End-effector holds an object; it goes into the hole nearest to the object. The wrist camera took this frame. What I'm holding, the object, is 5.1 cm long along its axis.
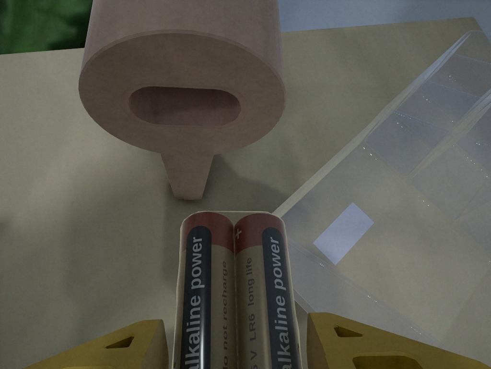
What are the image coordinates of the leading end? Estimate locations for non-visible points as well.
(234, 221)

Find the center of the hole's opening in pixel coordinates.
(185, 107)

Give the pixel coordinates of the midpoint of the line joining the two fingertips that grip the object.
(236, 329)

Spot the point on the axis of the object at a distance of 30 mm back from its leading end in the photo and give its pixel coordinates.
(237, 330)

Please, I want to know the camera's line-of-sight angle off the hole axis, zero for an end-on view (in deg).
54 deg

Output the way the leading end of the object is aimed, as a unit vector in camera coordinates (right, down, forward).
[-0.04, -0.78, 0.62]

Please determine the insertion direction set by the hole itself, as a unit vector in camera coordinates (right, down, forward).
[-0.03, -0.90, 0.43]

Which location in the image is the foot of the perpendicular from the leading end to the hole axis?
(181, 215)

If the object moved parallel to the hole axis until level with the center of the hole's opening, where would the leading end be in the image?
(232, 118)

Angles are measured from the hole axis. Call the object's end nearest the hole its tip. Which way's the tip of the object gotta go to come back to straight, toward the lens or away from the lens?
Toward

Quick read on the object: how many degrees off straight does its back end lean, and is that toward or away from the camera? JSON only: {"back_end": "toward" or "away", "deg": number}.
{"back_end": "toward", "deg": 13}

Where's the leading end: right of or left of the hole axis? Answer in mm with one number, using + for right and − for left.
+14.1

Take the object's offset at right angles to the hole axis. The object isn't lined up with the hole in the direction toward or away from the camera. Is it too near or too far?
Too far

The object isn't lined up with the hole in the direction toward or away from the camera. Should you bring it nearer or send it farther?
Nearer

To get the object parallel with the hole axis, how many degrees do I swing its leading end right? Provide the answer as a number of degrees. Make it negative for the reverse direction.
0

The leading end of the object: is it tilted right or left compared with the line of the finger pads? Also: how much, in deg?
left, 1 deg
